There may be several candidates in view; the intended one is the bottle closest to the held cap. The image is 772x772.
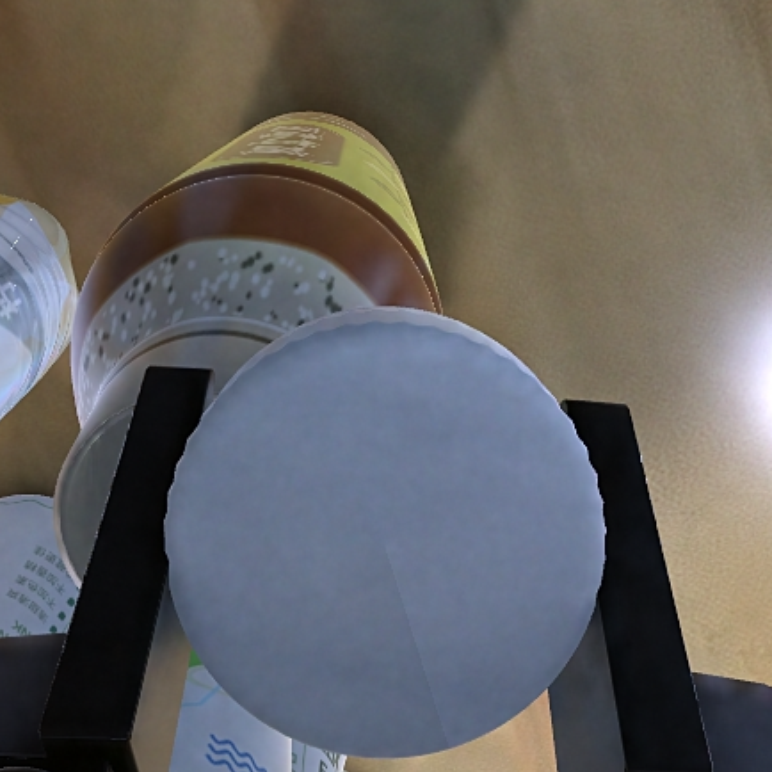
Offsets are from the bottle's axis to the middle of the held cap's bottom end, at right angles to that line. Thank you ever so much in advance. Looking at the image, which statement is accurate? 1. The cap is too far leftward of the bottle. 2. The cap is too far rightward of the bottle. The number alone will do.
2
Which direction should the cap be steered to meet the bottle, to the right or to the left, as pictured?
It should be steered to the left.
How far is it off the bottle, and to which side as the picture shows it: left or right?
18.6 mm to the right
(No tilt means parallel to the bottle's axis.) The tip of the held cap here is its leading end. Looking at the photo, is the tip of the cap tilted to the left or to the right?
To the right.
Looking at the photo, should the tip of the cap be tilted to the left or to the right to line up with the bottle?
To the left.
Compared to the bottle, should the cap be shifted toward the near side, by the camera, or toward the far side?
Toward the far side, 9.2 mm.
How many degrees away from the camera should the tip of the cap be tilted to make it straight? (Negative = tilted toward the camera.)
-11°
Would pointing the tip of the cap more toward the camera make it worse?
No
